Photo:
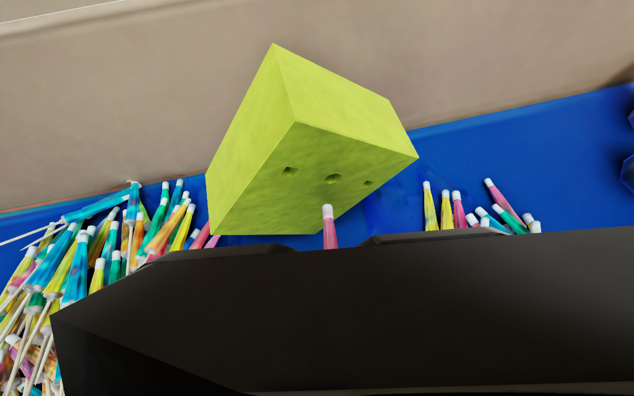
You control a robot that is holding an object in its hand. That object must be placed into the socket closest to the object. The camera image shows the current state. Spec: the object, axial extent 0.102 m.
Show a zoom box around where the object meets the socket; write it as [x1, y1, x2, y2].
[280, 130, 390, 240]
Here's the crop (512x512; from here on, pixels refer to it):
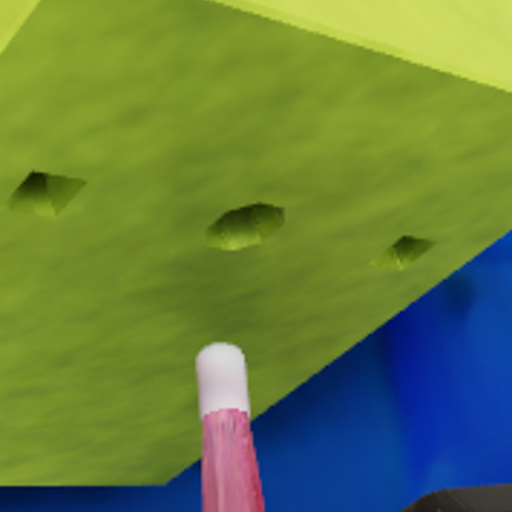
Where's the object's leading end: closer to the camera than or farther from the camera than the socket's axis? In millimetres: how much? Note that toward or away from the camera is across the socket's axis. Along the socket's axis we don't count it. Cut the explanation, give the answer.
4.6 mm closer
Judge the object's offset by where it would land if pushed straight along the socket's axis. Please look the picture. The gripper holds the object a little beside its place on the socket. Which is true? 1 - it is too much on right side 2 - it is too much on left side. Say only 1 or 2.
2
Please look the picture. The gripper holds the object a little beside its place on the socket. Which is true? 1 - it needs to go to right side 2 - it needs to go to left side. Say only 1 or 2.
1
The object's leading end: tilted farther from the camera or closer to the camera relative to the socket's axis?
farther
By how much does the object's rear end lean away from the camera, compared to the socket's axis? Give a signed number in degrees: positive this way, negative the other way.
-7
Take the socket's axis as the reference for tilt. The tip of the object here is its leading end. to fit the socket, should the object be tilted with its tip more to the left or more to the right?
left
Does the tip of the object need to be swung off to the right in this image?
No.
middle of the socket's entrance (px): (244, 227)
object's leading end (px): (219, 349)
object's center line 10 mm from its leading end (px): (226, 434)
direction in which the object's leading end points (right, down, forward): [-0.06, -0.85, 0.52]
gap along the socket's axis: 15.5 mm
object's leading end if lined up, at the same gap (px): (285, 346)
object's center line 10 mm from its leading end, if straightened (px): (245, 435)
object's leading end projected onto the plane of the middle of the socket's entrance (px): (181, 227)
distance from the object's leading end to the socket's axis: 8.2 mm
